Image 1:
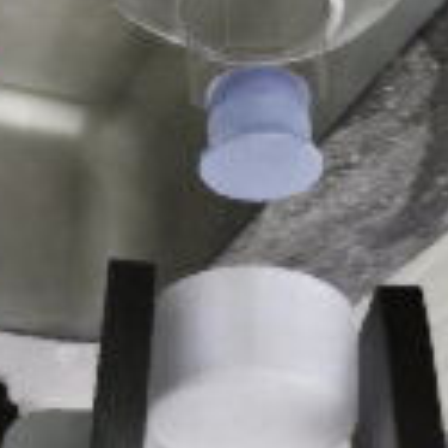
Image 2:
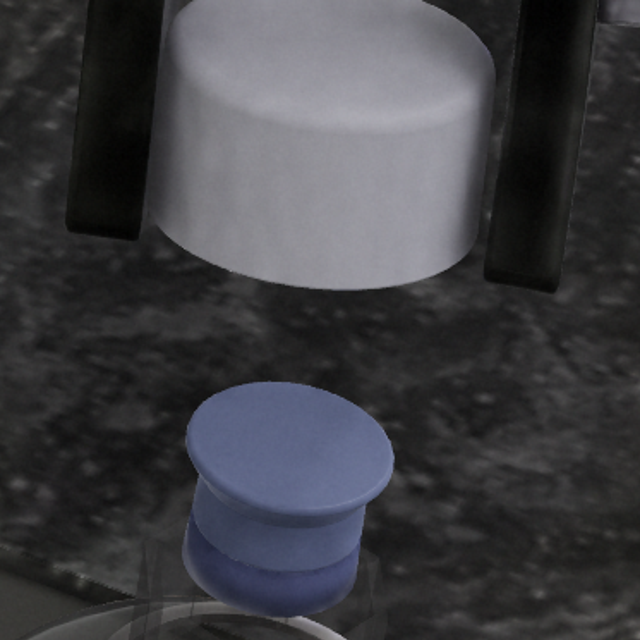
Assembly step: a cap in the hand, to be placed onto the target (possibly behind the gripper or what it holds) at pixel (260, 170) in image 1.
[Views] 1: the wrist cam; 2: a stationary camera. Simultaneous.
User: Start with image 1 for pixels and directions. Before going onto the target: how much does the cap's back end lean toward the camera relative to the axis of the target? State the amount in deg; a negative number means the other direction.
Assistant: 8
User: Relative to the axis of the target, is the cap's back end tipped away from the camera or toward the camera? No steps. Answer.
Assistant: toward
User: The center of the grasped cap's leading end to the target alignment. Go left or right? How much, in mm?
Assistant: right, 2.0 mm
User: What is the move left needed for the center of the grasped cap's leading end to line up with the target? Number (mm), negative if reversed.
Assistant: -2.0
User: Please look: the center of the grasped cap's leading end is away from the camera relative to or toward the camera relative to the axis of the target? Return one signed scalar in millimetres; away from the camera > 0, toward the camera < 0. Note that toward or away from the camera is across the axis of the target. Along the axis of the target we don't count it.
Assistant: -0.3
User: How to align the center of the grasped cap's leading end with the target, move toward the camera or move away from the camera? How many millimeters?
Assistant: away, 0.3 mm
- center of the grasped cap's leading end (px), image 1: (251, 324)
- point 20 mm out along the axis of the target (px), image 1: (263, 281)
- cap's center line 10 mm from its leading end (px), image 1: (250, 382)
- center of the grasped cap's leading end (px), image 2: (311, 212)
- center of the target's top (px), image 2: (291, 442)
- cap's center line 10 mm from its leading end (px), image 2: (322, 117)
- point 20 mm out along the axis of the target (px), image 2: (321, 278)
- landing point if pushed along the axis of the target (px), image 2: (270, 439)
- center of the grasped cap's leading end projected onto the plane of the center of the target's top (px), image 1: (248, 169)
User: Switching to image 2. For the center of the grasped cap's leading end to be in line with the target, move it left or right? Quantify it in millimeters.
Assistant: right, 2.0 mm
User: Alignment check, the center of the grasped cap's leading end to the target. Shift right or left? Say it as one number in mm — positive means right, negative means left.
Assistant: 2.0
